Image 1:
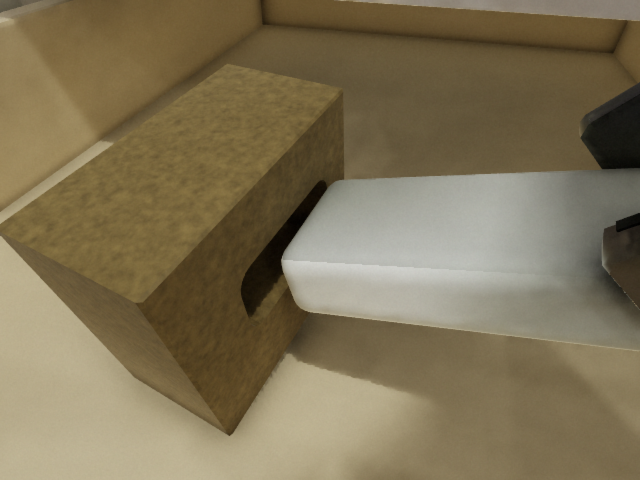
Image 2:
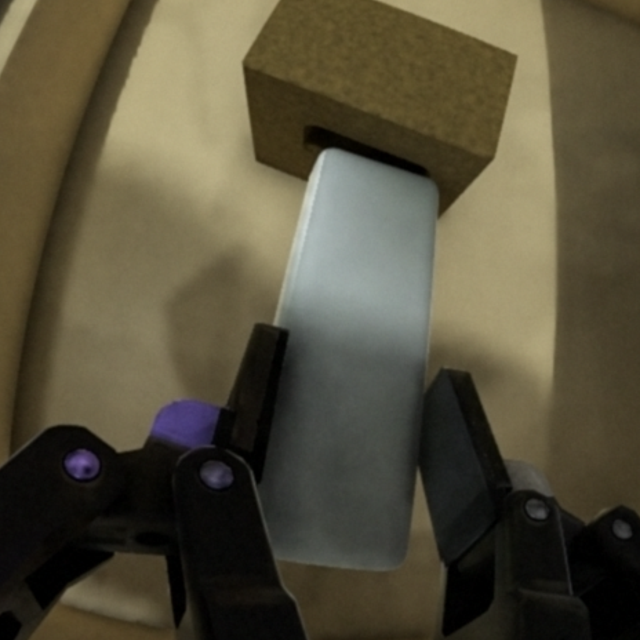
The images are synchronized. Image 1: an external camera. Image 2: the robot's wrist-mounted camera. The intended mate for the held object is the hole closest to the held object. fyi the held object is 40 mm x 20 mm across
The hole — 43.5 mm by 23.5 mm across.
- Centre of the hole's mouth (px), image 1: (291, 250)
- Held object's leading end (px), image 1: (312, 240)
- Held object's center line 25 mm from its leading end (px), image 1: (399, 243)
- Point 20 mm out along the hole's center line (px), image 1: (356, 276)
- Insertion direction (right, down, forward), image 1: [-0.88, -0.32, 0.35]
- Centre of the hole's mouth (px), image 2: (364, 160)
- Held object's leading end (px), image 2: (375, 175)
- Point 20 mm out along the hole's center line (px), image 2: (343, 214)
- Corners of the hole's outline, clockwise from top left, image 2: (304, 120), (435, 170), (417, 196), (302, 151)
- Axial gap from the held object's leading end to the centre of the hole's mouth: 4 mm
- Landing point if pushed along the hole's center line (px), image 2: (379, 165)
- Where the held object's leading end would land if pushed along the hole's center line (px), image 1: (300, 236)

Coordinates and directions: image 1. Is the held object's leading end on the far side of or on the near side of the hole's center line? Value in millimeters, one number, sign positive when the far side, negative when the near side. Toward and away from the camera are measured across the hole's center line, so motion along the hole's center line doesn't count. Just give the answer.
+2

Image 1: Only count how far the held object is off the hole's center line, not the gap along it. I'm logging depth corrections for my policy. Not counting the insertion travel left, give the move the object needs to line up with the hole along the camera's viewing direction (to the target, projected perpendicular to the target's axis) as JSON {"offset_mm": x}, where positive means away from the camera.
{"offset_mm": -2}

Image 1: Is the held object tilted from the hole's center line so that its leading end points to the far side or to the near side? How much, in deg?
7 degrees to the far side

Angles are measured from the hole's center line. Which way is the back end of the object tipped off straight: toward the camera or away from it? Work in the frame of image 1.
The back end is tipped toward the camera.

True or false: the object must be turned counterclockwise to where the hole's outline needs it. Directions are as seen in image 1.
True

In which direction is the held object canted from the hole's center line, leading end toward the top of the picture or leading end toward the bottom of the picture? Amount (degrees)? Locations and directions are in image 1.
16 degrees down

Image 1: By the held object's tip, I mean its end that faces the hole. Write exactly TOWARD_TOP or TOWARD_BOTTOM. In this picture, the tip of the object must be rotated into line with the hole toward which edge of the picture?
TOWARD_TOP

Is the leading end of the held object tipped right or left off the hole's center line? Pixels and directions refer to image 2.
Left

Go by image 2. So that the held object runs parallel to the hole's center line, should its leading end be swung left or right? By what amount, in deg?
9 degrees right
